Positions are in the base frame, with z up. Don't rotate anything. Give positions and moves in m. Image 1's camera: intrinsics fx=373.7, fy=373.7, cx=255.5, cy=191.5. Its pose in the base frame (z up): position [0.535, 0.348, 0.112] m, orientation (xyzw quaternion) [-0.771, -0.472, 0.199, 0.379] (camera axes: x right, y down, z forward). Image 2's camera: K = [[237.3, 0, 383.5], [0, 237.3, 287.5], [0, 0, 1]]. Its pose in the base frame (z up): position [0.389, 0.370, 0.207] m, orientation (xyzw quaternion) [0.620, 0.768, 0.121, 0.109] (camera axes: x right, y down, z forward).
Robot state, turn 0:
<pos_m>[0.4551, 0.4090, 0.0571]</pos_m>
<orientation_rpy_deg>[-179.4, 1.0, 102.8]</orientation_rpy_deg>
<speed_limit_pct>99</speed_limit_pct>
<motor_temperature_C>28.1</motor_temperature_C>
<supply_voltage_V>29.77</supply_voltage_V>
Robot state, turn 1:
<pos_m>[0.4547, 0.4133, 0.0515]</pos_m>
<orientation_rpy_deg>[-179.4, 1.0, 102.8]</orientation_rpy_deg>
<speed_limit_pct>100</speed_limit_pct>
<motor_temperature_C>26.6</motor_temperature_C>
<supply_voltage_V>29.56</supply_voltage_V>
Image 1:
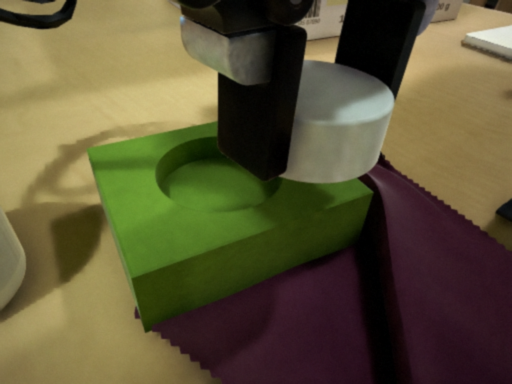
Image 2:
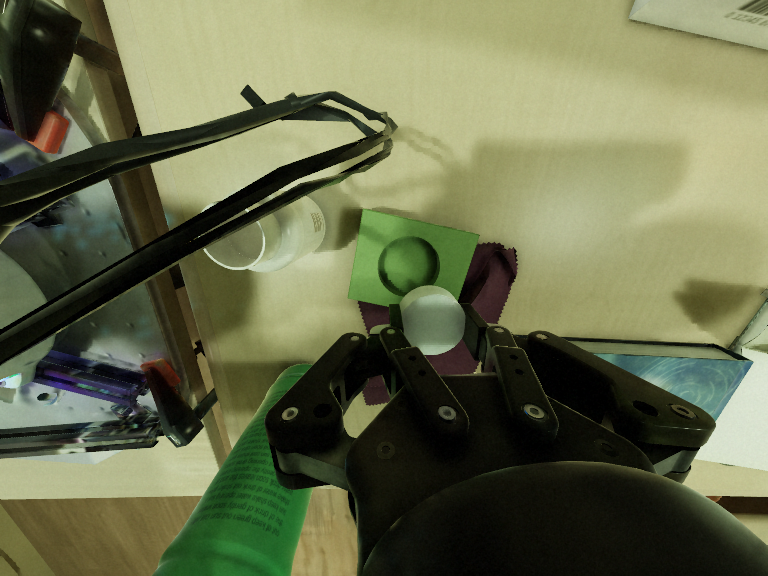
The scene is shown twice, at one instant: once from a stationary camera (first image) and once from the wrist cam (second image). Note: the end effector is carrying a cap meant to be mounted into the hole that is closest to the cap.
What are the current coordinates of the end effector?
[0.4547, 0.4133, 0.0515]
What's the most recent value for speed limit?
100%
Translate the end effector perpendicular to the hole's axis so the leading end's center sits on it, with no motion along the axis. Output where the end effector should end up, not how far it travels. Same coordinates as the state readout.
[0.4291, 0.3946, 0.0515]
